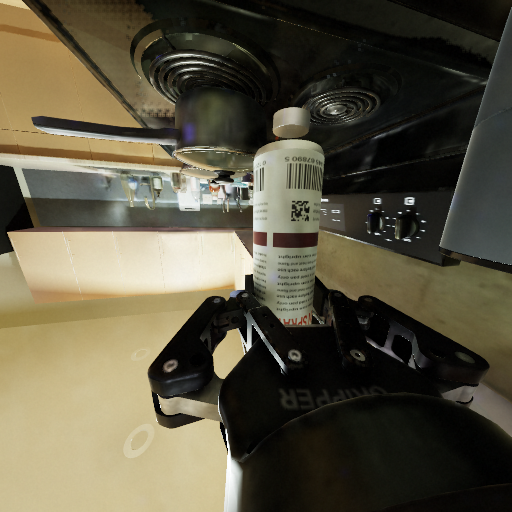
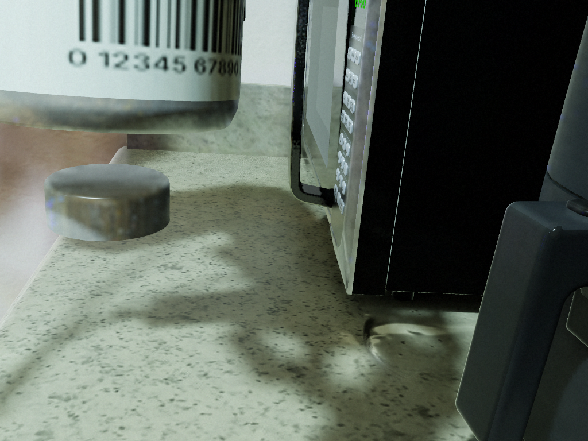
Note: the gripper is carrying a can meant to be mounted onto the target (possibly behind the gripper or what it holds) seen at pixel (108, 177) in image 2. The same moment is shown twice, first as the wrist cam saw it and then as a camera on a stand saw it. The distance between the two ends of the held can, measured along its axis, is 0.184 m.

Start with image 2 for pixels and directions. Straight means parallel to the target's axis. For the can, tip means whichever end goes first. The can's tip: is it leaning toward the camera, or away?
toward
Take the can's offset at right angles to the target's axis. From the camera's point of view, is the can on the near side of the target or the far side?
The near side.
